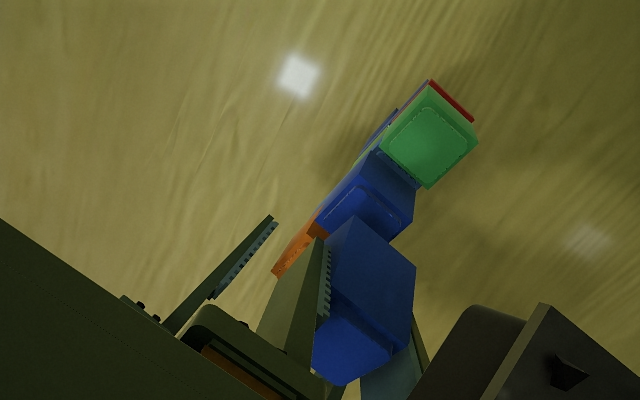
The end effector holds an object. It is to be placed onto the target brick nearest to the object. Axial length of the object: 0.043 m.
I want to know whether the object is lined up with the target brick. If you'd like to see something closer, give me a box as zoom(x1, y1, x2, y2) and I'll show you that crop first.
zoom(220, 110, 510, 400)
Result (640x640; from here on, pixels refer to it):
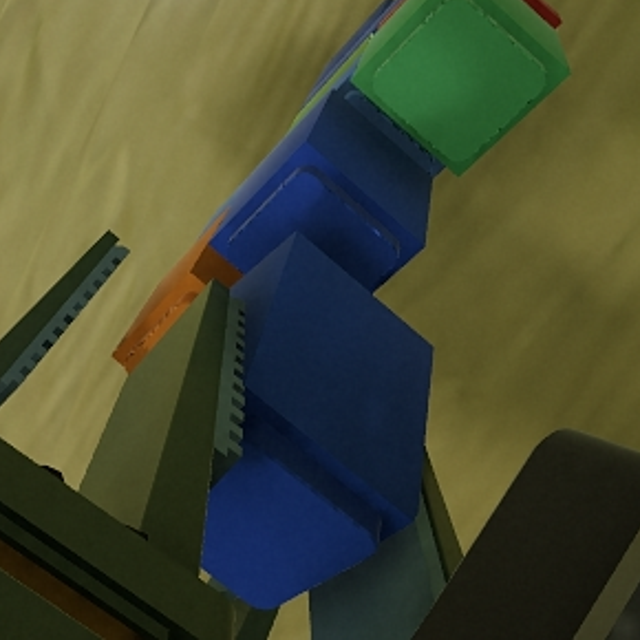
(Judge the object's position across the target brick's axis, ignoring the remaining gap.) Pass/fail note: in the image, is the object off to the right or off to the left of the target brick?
Off to the right
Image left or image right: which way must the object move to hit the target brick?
Image left
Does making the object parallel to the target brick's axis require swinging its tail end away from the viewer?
no
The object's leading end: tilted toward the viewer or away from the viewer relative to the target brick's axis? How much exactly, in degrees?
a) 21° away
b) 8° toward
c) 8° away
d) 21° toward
b
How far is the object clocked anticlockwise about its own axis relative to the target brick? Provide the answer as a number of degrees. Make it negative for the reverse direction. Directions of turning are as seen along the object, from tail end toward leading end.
-2
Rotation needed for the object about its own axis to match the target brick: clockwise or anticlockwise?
anticlockwise
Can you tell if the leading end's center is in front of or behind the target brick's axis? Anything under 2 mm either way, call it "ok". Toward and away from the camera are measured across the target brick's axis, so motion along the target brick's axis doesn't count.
behind
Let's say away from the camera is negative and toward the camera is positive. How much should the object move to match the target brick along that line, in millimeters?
+3.4 mm
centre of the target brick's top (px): x=309, y=255
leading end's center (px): x=305, y=336
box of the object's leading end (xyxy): [184, 229, 435, 430]
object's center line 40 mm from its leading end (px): x=256, y=512
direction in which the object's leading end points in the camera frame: [0.25, -0.51, 0.83]
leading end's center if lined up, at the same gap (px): x=288, y=313
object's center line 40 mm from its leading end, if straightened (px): x=258, y=481
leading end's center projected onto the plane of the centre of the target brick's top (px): x=324, y=276
